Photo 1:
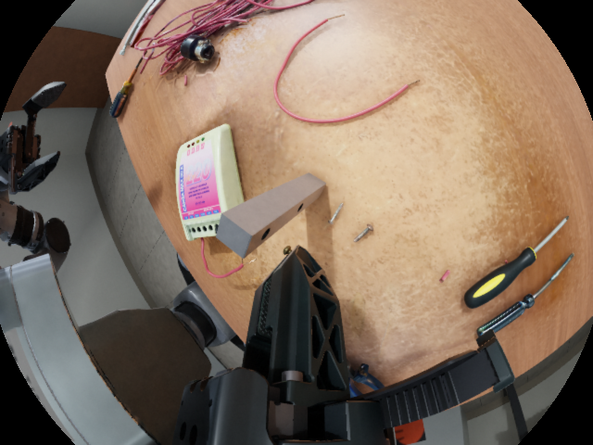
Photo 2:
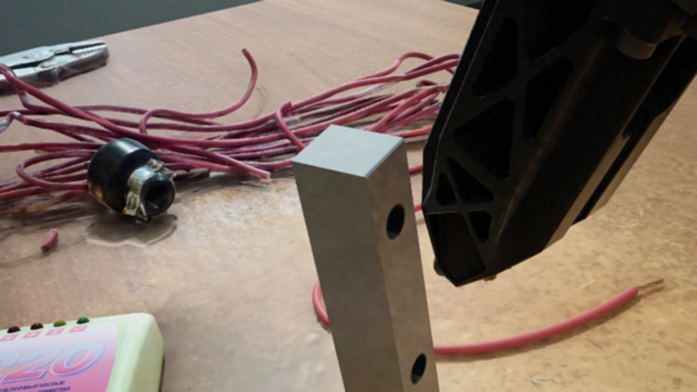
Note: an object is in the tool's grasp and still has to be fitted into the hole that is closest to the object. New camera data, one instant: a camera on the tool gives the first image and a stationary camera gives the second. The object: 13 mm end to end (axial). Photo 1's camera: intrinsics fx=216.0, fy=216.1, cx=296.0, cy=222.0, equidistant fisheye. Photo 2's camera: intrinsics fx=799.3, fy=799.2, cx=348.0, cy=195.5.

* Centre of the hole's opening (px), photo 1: (265, 234)
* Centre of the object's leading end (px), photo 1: (284, 248)
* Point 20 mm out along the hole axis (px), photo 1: (297, 255)
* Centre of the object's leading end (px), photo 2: (436, 261)
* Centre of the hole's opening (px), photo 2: (395, 221)
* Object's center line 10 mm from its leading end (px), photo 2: (480, 271)
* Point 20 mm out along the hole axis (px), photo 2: (479, 242)
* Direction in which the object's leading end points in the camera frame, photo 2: [-0.82, -0.17, 0.55]
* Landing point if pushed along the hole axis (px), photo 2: (388, 248)
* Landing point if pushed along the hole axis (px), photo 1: (267, 236)
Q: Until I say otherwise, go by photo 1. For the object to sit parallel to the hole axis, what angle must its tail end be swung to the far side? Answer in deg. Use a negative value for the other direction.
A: 2
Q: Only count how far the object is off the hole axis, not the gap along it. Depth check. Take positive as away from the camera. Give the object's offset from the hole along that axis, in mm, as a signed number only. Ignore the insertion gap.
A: +5.9
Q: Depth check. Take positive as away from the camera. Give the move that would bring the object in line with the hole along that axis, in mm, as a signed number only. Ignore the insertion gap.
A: -5.9
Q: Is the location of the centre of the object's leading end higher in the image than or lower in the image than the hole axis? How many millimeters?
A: Lower, 0.5 mm
